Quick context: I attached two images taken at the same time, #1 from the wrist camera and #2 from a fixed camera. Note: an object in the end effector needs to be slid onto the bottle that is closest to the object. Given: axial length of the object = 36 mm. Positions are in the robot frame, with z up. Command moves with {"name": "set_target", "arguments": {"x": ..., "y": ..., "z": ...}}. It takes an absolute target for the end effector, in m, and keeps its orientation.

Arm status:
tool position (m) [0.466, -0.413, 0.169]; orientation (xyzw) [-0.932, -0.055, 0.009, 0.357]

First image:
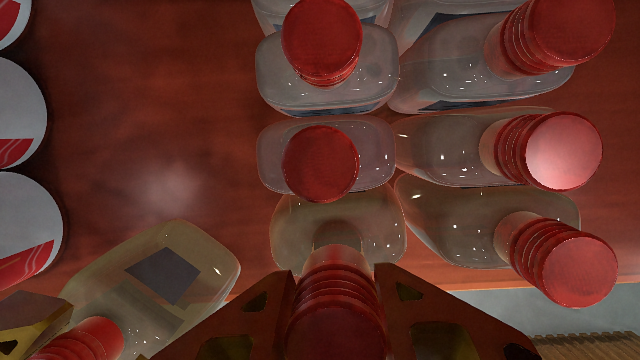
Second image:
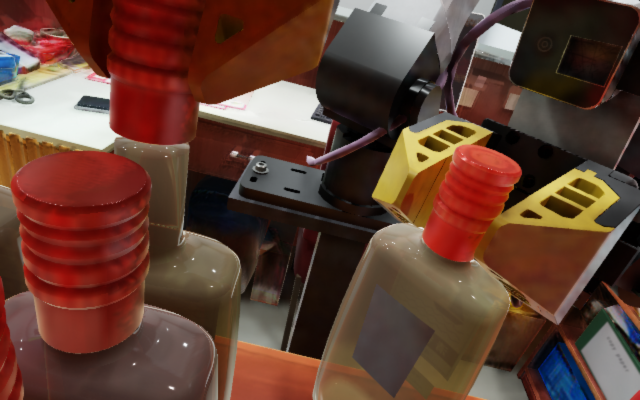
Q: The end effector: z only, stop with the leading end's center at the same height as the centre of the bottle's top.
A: {"name": "set_target", "arguments": {"x": 0.466, "y": -0.413, "z": 0.165}}
